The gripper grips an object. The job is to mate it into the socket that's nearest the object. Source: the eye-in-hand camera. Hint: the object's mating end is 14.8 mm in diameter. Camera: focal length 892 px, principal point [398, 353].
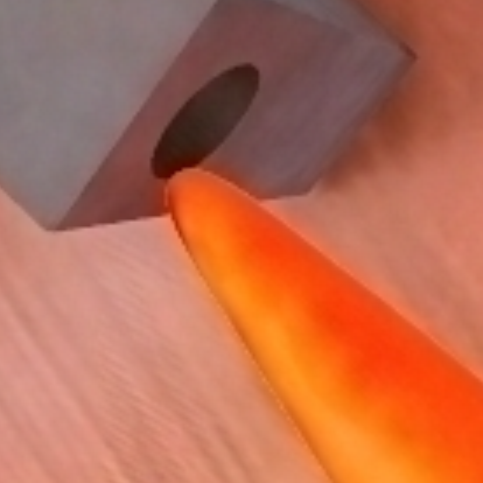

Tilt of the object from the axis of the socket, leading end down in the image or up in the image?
Up
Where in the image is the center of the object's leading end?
[175, 176]
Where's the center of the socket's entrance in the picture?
[206, 123]
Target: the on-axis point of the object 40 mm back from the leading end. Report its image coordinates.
[390, 416]
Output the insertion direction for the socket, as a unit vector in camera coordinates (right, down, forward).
[-0.72, -0.69, 0.03]
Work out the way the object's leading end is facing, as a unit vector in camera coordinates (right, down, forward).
[-0.67, -0.74, 0.04]
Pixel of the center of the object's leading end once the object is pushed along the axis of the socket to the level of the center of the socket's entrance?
[163, 164]
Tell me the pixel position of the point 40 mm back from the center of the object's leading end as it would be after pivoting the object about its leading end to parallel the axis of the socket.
[408, 398]
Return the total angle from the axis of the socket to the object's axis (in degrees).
4°
